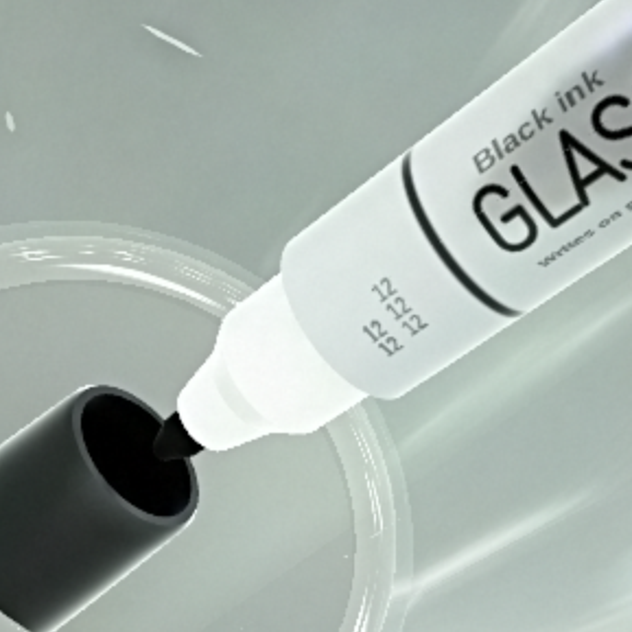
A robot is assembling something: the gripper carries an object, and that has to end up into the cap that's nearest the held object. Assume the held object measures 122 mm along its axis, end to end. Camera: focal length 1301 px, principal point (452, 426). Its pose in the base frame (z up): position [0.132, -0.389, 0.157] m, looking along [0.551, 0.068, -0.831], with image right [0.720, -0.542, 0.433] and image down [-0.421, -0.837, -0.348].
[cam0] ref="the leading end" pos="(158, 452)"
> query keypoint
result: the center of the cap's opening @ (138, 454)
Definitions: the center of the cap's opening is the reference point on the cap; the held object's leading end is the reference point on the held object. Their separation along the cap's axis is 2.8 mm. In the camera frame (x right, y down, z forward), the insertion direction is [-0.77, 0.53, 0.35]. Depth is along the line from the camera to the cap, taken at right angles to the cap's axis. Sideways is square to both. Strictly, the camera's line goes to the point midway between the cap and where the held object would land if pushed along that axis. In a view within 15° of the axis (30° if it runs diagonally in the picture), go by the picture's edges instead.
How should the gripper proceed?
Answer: Swing the object's back end 6° to the far side, pivoting on its leading end. Then slide it straight in.
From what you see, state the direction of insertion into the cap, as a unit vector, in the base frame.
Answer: [-0.58, 0.00, -0.81]
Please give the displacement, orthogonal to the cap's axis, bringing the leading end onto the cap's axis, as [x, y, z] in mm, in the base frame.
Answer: [1.1, 1.3, -0.8]
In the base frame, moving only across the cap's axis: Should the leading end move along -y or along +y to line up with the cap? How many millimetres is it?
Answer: +y, 1.3 mm
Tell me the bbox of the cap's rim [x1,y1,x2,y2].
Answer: [80, 393, 191, 517]
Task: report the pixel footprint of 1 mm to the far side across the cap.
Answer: 5.9
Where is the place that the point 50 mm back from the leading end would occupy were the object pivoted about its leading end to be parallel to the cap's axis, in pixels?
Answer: (604, 116)
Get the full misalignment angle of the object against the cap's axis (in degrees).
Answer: 6°
